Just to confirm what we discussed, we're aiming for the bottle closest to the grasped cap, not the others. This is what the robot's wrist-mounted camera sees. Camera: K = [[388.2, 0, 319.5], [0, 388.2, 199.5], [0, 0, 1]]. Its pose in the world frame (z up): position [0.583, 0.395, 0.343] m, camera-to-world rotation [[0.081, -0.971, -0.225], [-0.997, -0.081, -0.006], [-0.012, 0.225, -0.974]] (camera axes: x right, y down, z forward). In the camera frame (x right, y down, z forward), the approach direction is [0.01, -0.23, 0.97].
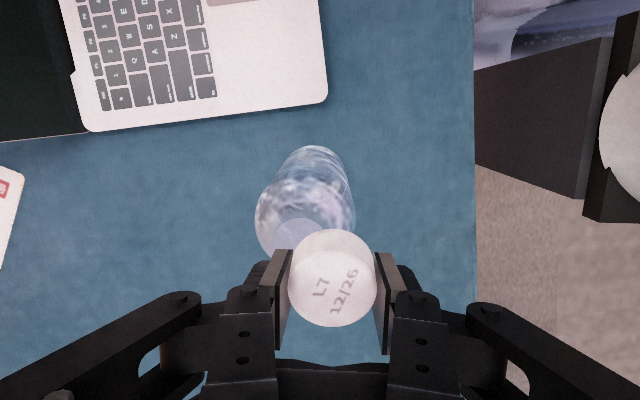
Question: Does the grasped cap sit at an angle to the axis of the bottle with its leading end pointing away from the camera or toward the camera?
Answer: Toward

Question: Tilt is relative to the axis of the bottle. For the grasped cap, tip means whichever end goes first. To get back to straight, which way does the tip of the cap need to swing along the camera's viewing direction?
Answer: Away from the camera

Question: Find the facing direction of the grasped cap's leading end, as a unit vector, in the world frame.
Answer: [0.14, -0.01, -0.99]

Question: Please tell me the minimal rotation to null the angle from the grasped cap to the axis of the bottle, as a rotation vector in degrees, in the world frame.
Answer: [1, 8, 0]

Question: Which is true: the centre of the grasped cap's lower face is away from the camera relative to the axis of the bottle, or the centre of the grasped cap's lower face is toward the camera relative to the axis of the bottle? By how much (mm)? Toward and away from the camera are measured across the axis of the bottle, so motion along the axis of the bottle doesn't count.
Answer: 3.7 mm toward

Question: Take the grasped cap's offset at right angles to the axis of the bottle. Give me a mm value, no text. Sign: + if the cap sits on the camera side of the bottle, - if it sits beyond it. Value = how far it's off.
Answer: 3.7

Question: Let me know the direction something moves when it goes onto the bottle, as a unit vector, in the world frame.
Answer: [0.00, 0.00, -1.00]

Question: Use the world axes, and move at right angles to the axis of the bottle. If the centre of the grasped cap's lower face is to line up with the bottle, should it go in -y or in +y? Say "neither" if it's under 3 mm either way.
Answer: +y
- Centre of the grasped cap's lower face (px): [332, 265]
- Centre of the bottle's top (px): [300, 244]
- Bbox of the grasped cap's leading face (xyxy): [291, 228, 373, 300]
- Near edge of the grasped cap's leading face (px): [335, 228]
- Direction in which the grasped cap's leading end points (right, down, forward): [0.03, -0.36, 0.93]
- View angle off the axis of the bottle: 20°
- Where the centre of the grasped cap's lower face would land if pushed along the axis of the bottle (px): [331, 238]
